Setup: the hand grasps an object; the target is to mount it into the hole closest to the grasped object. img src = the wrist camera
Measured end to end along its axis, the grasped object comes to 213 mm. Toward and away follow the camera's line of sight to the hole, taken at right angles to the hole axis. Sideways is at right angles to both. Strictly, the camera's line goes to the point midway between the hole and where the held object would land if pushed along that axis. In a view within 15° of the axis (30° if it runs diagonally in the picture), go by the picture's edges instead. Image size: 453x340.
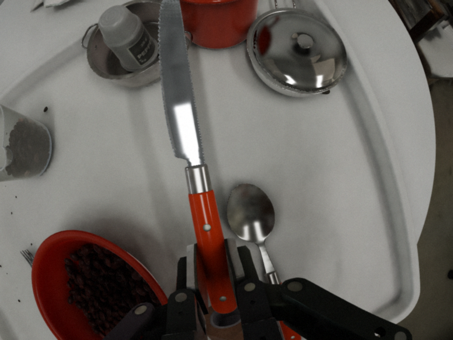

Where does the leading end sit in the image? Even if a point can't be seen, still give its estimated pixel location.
[226, 311]
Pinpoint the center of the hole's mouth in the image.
[226, 316]
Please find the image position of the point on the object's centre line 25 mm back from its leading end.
[220, 283]
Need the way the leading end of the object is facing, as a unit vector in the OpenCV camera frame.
[0.17, 0.98, 0.14]
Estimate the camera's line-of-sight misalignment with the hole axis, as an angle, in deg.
33
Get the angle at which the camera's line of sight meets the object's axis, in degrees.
48
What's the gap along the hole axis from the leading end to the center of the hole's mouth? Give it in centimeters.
1.64 cm
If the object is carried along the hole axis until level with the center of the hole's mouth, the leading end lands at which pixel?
[233, 320]
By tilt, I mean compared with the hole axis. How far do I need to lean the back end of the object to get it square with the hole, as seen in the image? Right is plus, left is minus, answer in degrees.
-15°
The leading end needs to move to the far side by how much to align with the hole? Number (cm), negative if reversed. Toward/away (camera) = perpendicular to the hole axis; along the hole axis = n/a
0.66
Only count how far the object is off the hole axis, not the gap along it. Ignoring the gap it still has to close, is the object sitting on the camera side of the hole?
Yes
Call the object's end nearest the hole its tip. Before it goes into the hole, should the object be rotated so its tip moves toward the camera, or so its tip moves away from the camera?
It should be rotated so its tip moves away from the camera.
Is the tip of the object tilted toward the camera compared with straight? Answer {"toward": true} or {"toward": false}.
{"toward": true}
